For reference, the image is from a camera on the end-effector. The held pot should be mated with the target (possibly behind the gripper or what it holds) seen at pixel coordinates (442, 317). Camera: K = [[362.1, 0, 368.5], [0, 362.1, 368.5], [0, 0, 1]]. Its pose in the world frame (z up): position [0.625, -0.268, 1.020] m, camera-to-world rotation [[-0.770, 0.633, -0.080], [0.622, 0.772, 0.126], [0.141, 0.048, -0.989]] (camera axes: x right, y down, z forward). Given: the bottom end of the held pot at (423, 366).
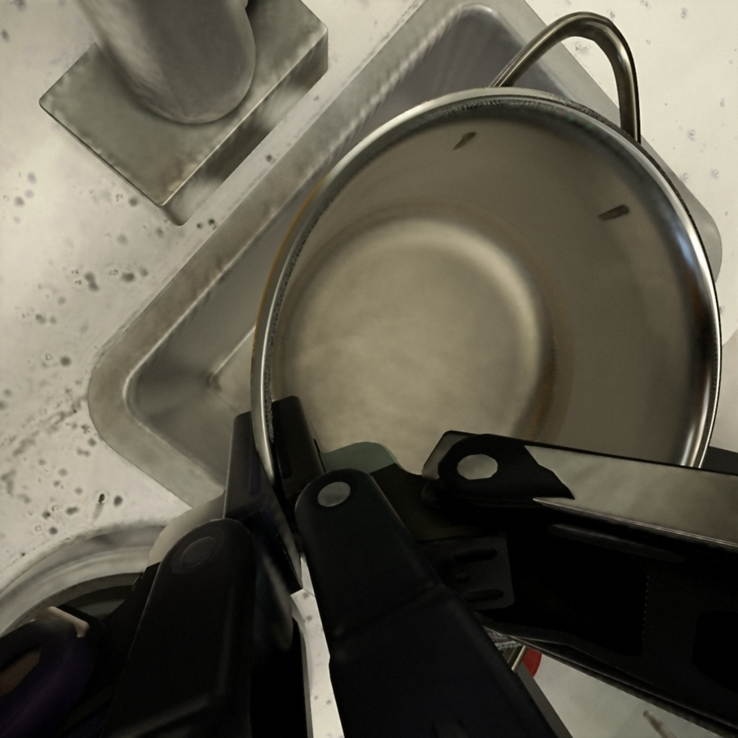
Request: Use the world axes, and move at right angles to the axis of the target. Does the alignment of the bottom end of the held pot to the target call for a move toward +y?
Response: no
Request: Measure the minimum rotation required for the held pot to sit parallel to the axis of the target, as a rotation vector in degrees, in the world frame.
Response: [7, 6, 0]
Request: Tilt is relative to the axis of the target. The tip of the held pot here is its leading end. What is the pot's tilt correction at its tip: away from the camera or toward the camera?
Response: The tip needs 9° away from the camera.
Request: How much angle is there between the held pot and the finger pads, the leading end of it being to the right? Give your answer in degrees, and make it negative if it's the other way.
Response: -5
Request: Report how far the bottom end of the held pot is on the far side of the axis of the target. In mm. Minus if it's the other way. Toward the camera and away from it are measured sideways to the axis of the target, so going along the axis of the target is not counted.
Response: -14
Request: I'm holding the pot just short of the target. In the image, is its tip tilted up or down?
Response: Up
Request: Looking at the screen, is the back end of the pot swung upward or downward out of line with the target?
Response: downward
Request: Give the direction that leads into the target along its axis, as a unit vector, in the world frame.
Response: [0.00, 0.00, -1.00]
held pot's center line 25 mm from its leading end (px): (457, 371)
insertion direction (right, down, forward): [-0.14, -0.05, 0.99]
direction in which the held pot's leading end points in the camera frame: [-0.30, -0.07, 0.95]
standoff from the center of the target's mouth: 14 mm
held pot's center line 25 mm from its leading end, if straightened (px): (445, 369)
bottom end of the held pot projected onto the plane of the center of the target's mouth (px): (414, 365)
